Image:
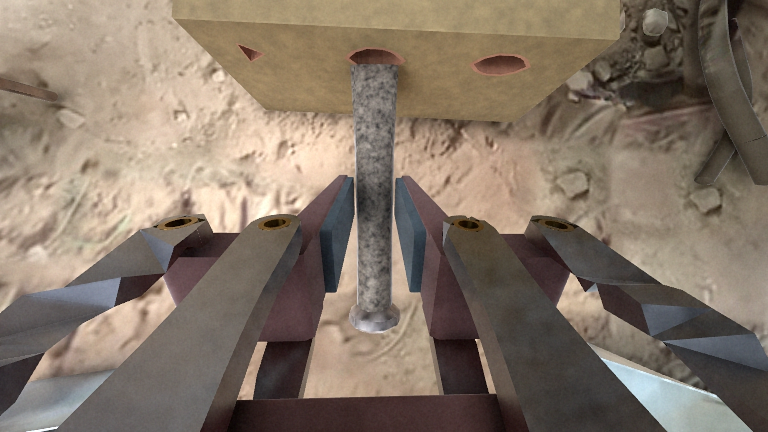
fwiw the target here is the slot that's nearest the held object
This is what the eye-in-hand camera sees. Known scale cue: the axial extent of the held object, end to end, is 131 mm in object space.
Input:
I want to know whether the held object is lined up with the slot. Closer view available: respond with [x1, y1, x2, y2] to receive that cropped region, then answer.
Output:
[240, 20, 490, 270]
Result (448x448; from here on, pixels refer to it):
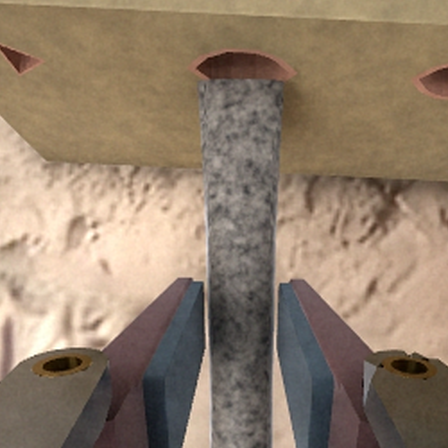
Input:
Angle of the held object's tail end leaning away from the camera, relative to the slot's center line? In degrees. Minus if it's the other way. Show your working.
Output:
Leading end at (240, 81)
50 mm back along its center line: (241, 263)
If it were straight, that would be at (230, 259)
The difference has a component of 4.0 px farther from the camera
At about 0.97 px/mm, that's 4.0 / 0.97 = 4.1 mm
Its tail end leans asin(4.1 / 50) = 5° that way, so its leading end points closer to the camera
=> +5
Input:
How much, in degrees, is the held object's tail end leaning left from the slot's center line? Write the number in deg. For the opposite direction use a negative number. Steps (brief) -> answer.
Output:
Leading end at (240, 81)
50 mm back along its center line: (241, 263)
If it were straight, that would be at (230, 259)
The difference has a component of 10.6 px right
At about 3.64 px/mm, that's 10.6 / 3.64 = 2.9 mm
Its tail end leans asin(2.9 / 50) = 3° that way, so its leading end points left
=> -3
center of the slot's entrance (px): (242, 70)
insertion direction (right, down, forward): [0.05, -1.00, 0.05]
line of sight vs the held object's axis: 58 deg
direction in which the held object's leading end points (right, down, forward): [0.00, -1.00, -0.04]
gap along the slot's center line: 3.1 mm
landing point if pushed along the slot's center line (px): (241, 70)
